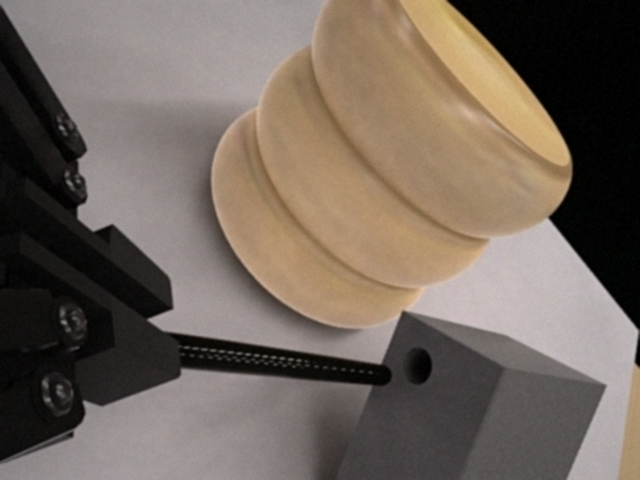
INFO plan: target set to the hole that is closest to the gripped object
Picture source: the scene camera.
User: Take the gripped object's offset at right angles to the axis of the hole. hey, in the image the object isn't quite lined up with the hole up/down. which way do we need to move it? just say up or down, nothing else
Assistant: up

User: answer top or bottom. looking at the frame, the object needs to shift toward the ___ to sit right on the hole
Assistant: top

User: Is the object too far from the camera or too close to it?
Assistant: Too far from the camera, by 6.3 mm.
